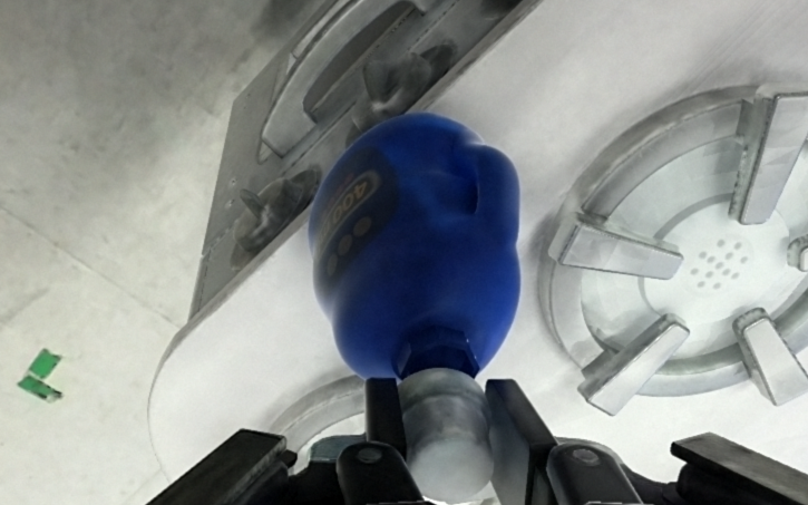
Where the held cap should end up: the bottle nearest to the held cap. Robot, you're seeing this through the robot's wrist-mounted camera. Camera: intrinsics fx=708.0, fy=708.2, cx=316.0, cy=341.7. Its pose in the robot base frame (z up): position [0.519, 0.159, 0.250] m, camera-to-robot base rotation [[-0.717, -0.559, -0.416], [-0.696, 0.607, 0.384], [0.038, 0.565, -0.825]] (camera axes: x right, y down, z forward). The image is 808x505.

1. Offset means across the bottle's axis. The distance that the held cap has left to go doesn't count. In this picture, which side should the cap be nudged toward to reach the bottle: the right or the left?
It should be nudged toward the right.
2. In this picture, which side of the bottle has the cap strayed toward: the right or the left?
It has strayed toward the left.
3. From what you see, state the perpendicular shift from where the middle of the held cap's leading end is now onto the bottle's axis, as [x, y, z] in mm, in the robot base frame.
[3.9, -6.0, 0.0]
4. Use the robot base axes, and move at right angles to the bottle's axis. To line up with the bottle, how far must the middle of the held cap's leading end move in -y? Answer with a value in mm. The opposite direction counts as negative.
6.0
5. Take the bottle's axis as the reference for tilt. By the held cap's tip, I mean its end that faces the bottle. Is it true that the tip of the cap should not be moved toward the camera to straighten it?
No
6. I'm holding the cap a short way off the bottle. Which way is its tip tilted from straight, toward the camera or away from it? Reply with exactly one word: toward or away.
away
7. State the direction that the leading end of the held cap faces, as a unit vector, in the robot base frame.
[-0.10, 0.04, -0.99]
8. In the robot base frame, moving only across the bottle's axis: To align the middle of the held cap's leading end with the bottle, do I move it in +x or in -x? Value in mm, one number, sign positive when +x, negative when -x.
3.9
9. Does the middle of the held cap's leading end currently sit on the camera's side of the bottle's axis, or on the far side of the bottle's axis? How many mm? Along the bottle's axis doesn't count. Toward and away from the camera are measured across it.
Far side, 6.3 mm
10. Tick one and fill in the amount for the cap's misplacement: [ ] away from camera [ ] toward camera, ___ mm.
Away from camera, 6.3 mm
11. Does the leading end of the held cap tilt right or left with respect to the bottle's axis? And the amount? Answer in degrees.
Right, 1°
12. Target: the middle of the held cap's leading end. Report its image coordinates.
(436, 409)
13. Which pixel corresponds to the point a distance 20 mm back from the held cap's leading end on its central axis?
(448, 460)
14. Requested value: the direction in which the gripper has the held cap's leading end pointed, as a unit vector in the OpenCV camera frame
[0.01, -0.48, 0.88]
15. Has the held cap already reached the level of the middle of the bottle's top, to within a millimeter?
No
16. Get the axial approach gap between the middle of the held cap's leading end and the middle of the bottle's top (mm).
5.5 mm
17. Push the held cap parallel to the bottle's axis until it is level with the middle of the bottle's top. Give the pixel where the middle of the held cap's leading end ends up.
(432, 395)
